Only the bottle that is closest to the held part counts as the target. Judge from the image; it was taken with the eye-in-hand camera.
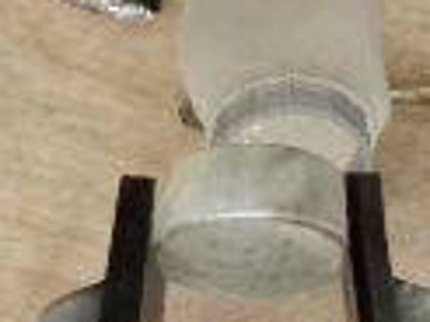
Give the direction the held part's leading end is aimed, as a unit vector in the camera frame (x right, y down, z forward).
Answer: [-0.02, -0.88, 0.47]
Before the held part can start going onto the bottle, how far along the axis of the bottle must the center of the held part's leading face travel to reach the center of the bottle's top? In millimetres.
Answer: 8 mm
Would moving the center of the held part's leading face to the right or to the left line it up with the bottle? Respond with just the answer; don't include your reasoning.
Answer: Right
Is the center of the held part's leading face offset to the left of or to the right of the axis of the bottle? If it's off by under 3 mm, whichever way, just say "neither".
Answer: Left
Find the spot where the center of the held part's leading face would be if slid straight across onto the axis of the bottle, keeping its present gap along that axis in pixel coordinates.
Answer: (292, 196)
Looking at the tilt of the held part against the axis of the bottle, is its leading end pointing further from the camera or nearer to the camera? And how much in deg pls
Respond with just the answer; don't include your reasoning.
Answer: Nearer, 10°
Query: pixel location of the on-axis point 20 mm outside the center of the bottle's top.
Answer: (293, 242)
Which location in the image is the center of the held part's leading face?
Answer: (251, 195)
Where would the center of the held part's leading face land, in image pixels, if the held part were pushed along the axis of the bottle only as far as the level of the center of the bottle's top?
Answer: (251, 167)
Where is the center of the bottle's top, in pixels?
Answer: (291, 168)
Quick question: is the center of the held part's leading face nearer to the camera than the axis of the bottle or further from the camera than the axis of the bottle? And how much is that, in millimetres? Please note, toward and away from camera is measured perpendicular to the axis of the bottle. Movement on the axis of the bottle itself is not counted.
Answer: 0 mm
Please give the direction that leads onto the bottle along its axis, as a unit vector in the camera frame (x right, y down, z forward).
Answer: [-0.01, -0.79, 0.61]
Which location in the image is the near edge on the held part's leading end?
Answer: (248, 137)
